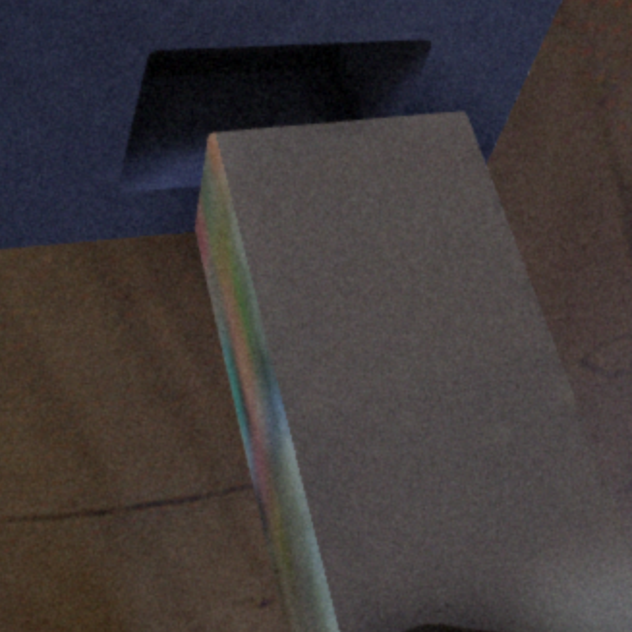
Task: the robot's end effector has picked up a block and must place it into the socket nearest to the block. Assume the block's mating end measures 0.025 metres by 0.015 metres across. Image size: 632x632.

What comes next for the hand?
Swing the block's tail end 6.3° right and 2.1° to the near side, pivoting on its leading end. Twist it 7.3° clockwise, as seen from its tail end. Move the block 2.7 mm left and 2.3 mm to the near side. Then slide it straight in.
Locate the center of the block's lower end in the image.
[327, 168]
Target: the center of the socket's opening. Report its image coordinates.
[274, 116]
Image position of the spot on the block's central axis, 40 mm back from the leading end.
[442, 563]
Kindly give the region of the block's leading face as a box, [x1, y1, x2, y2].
[192, 107, 467, 227]
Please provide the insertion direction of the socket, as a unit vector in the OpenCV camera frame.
[-0.32, -0.70, 0.64]
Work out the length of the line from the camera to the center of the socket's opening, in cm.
15.0 cm
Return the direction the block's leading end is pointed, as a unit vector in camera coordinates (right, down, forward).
[-0.23, -0.76, 0.61]
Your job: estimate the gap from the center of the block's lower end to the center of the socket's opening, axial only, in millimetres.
6.7 mm
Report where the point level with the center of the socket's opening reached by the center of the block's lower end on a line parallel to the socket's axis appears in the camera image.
[305, 118]
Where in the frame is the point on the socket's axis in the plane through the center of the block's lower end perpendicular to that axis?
[296, 166]
